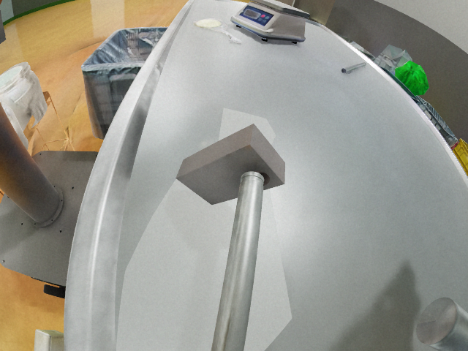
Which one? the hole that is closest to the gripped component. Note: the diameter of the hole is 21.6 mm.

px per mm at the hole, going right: 1.1
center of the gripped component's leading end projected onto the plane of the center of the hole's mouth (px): [253, 171]
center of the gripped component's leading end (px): [252, 178]
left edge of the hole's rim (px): [245, 177]
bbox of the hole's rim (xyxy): [245, 171, 269, 186]
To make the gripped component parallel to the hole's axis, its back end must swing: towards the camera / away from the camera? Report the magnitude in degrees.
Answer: 0 degrees
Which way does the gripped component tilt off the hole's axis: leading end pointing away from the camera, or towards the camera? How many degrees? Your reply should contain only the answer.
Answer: 0 degrees
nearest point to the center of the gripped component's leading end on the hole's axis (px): [257, 185]
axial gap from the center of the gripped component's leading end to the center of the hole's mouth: 7.4 mm
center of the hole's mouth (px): [257, 178]
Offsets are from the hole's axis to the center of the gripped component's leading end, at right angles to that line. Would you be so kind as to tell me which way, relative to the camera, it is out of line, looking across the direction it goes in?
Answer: Toward the camera
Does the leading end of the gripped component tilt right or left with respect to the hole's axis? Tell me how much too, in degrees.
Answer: 1 degree left
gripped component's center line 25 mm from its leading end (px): [249, 203]
